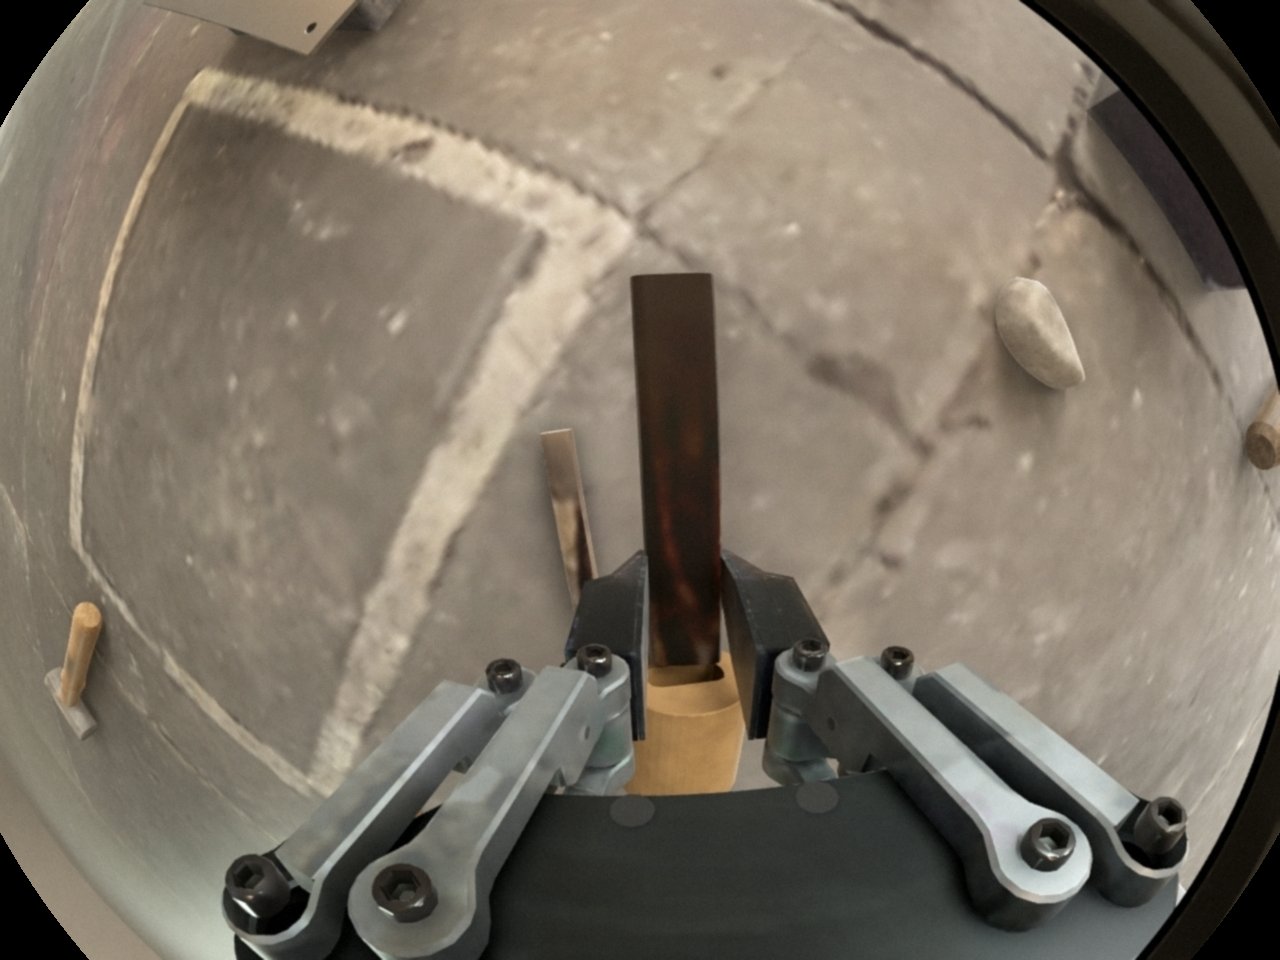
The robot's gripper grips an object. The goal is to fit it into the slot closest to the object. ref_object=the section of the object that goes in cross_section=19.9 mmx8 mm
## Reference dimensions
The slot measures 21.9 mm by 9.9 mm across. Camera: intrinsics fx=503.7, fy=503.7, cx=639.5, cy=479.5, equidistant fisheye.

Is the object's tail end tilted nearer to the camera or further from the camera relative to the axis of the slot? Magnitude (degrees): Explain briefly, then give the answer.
Leading end at x=685, y=658
50 mm back along its center line: x=681, y=482
If it were straight, that would be at x=698, y=481
The difference has a component of 1.0 px nearer to the camera
At about 0.75 px/mm, that's 1.0 / 0.75 = 1.3 mm
Its tail end leans asin(1.3 / 50) = 1° that way, so its leading end points further from the camera
Final answer: Nearer, 1°

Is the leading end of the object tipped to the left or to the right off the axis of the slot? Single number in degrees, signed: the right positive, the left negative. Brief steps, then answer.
Leading end at x=685, y=658
50 mm back along its center line: x=681, y=482
If it were straight, that would be at x=698, y=481
The difference has a component of 16.6 px to the left
At about 4.04 px/mm, that's 16.6 / 4.04 = 4.1 mm
Its tail end leans asin(4.1 / 50) = 5° that way, so its leading end points to the right
Final answer: 5

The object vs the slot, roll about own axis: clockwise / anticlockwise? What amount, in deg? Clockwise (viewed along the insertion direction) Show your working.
Across its leading end, its midline runs from x=649, y=659 to x=721, y=656
Matched to the slot, that would run from x=650, y=664 to x=718, y=651
So it's rolled about 15° clockwise
Final answer: Clockwise, 15°

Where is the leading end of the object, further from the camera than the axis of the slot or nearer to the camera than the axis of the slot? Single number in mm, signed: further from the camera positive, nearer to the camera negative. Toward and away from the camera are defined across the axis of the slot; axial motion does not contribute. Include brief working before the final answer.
Leading end at x=685, y=658, slot at x=684, y=674
Gap along the axis ≈ 2.3 mm
Pushed straight in, it lands at x=684, y=665
Its miss has a component of 9.0 px further from the camera
Scale that way ≈ 1.88 px/mm
Offset = 9.0 / 1.88 = 4.8 mm
Final answer: 4.8

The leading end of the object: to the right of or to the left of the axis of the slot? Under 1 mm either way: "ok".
ok
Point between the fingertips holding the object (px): x=682, y=558
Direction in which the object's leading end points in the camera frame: [0.05, 0.98, 0.20]
